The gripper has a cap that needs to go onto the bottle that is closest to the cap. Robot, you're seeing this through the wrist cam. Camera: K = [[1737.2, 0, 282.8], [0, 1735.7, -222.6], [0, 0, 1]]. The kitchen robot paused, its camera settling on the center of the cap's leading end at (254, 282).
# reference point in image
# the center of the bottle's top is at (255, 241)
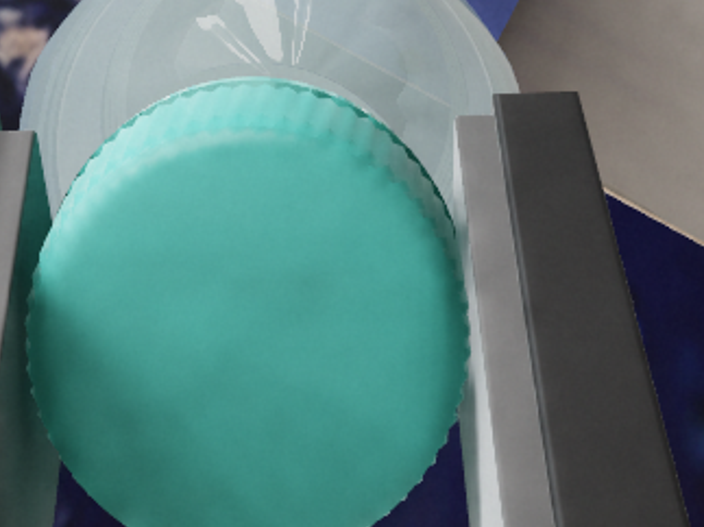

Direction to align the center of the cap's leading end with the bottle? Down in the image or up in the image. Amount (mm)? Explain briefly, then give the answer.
Leading end at (254, 282), bottle at (255, 241)
Gap along the axis ≈ 17.2 mm
Pushed straight on, it lands at (261, 248)
Its miss has a component of 7.1 px down in the image
Scale that way ≈ 11.26 px/mm
Offset = 7.1 / 11.26 = 0.6 mm
So: 0.6 mm up

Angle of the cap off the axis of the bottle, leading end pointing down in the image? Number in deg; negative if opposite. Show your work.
Leading end at (254, 282)
10 mm back along its center line: (250, 318)
If it were straight, that would be at (249, 305)
The difference has a component of 13.0 px down in the image
At about 13.65 px/mm, that's 13.0 / 13.65 = 1.0 mm
Its tail end leans asin(1.0 / 10) = 6° that way, so its leading end points up in the image
So: -6
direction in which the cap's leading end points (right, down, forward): [0.02, 0.02, 1.00]
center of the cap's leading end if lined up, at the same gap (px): (247, 274)
